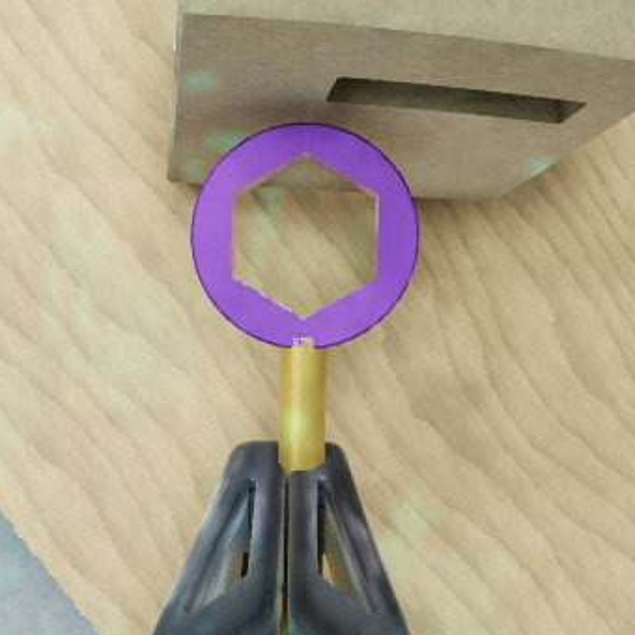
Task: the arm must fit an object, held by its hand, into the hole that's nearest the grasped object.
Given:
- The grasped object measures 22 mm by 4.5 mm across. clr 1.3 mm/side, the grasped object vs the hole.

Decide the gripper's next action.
Tilt the object's back end 7° toward the camera, pivoting on its leading end. Turn it 10° clockwise, as seen from its back end. Shift the object 14.5 mm right and 2.6 mm toward the camera. Then push it straight in.
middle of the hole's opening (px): [457, 100]
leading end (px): [307, 126]
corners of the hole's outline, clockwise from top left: [338, 76], [589, 103], [560, 124], [324, 101]
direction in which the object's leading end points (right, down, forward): [0.02, -1.00, -0.05]
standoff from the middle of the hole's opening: 1.9 mm
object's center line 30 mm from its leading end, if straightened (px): [300, 433]
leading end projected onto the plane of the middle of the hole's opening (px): [308, 107]
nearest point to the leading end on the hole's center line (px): [457, 119]
